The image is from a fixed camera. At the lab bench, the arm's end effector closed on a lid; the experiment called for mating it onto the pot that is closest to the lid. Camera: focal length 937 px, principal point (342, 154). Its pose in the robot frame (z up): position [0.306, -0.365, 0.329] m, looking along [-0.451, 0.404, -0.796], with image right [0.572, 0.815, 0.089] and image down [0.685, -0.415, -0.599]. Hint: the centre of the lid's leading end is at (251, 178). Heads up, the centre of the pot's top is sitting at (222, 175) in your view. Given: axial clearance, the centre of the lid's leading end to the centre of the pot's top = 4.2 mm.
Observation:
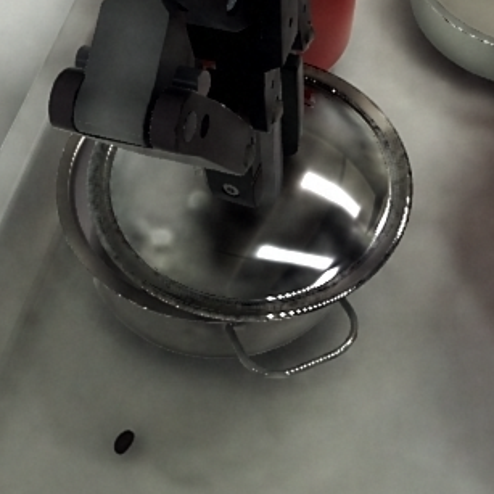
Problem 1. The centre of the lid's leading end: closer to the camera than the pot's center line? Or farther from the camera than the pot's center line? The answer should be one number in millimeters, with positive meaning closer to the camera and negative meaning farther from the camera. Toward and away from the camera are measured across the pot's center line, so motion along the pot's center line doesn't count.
4.2
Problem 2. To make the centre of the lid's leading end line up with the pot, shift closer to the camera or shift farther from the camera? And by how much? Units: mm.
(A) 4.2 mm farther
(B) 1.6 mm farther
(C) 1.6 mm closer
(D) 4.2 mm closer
A
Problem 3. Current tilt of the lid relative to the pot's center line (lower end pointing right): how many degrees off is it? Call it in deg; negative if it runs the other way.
0
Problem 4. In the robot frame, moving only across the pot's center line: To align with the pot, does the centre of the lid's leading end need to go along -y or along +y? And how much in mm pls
5.2 mm -y
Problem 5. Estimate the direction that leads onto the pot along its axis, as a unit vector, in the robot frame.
[0.00, 0.00, -1.00]
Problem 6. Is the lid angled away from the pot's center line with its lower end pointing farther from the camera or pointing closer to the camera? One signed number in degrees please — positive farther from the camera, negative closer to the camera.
0
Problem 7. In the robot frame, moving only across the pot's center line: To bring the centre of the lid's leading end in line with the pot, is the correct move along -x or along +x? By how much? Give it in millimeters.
8.0 mm -x
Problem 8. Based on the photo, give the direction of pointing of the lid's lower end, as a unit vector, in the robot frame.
[-0.01, 0.00, -1.00]
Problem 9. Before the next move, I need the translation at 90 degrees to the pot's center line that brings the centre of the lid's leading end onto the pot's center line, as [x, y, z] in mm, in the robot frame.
[-8.0, -5.2, 0.0]
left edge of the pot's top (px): (55, 175)
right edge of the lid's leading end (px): (392, 178)
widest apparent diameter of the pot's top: 329 px
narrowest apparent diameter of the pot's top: 266 px
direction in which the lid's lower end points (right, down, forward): [-0.10, 0.60, 0.80]
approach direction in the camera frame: [-0.09, 0.60, 0.80]
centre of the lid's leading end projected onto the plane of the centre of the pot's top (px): (251, 186)
